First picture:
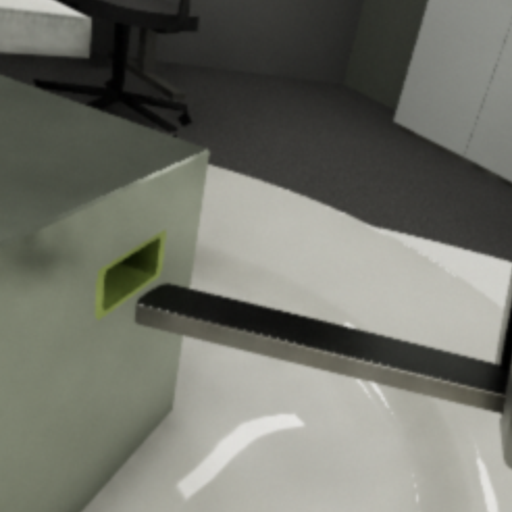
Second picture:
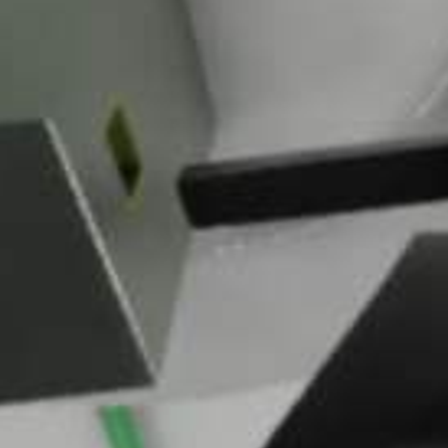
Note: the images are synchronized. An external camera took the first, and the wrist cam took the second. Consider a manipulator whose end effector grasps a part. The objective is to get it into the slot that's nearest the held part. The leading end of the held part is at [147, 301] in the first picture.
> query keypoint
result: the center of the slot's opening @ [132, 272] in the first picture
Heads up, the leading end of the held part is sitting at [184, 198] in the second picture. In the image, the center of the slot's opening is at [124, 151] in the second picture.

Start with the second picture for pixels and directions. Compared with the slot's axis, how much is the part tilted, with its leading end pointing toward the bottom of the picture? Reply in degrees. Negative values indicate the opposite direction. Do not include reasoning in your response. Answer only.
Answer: 2
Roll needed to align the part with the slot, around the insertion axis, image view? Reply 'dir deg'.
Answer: ccw 10
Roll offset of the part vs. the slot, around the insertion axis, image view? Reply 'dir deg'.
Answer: cw 10
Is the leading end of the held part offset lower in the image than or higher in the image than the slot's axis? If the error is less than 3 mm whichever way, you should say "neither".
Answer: Lower
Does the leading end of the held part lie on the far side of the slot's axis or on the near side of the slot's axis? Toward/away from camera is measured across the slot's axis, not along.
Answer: Far side
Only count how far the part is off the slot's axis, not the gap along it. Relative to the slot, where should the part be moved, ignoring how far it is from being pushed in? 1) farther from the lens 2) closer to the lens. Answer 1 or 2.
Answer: 2
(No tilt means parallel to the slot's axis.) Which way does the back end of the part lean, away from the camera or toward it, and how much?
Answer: Toward the camera, 7 degrees.
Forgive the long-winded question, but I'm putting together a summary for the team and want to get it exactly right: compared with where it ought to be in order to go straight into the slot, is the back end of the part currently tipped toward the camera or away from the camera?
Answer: Toward
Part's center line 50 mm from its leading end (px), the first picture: [484, 385]
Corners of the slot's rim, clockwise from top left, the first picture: [104, 271], [160, 236], [156, 274], [102, 313]
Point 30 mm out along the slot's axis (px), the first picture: [307, 337]
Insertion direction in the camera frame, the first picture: [-0.94, -0.35, 0.05]
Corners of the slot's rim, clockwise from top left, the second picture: [118, 99], [141, 167], [130, 203], [105, 134]
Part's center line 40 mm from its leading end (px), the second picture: [426, 168]
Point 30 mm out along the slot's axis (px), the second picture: [316, 134]
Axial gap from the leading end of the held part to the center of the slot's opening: 7.9 mm
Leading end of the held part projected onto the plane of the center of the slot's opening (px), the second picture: [134, 203]
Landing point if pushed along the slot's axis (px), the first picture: [97, 282]
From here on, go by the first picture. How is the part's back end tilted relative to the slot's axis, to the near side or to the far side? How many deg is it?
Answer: Far side, 3°
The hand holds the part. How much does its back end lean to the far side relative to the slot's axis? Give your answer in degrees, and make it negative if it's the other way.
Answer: 3
